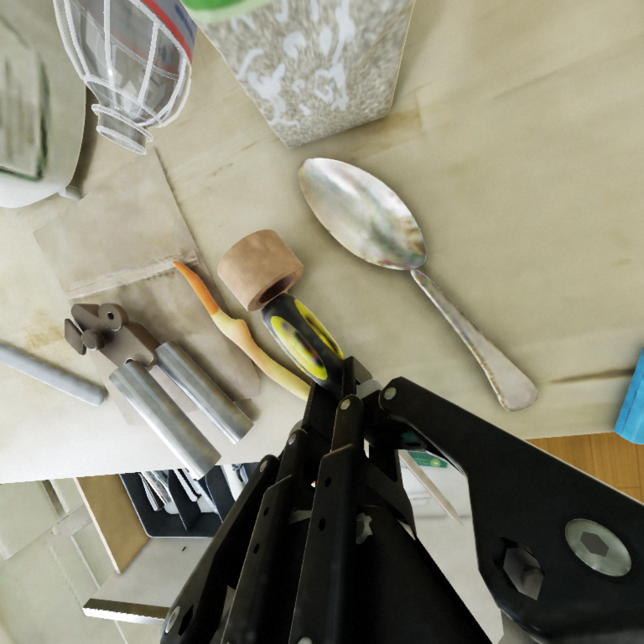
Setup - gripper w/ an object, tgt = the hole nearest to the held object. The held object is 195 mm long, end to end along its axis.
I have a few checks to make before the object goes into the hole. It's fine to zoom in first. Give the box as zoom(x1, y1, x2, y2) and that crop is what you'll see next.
zoom(190, 230, 370, 410)
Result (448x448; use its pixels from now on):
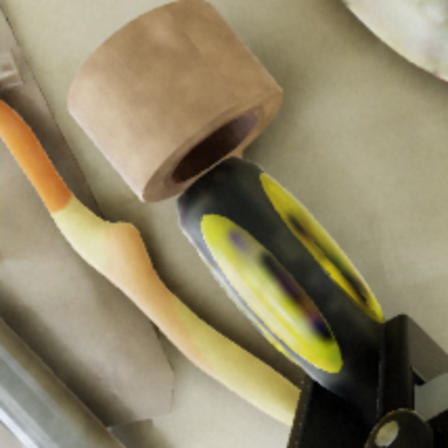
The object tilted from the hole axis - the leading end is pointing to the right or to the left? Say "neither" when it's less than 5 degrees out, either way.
neither
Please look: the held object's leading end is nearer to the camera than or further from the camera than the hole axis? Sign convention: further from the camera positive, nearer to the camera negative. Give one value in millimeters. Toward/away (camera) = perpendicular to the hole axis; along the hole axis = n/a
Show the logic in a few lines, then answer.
Leading end at (203, 176), hole at (215, 148)
Gap along the axis ≈ 2.7 mm
Pushed straight in, it lands at (196, 167)
Its miss has a component of 3.1 px further from the camera
Scale that way ≈ 1.02 px/mm
Offset = 3.1 / 1.02 = 3.0 mm
Final answer: 3.0
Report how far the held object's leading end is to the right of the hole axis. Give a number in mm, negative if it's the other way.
-6.5
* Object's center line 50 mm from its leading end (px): (336, 332)
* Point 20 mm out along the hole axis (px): (269, 214)
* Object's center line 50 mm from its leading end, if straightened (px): (334, 337)
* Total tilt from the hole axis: 4 degrees
